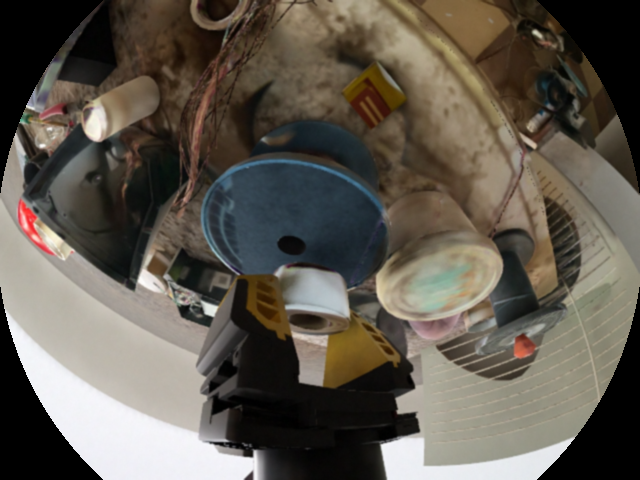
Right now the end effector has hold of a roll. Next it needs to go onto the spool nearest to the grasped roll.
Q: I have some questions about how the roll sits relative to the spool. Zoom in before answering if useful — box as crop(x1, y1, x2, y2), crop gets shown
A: crop(120, 90, 470, 440)
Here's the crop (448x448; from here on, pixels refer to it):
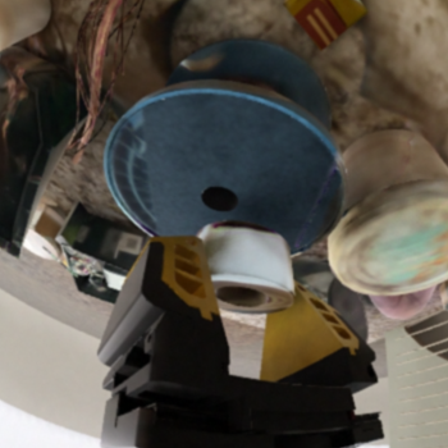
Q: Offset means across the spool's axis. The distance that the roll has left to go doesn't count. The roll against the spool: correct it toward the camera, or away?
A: toward the camera
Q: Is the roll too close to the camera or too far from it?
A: Too far
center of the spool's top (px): (220, 200)
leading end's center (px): (242, 248)
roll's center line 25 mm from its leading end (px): (235, 289)
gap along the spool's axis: 15 mm
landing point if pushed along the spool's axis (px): (245, 227)
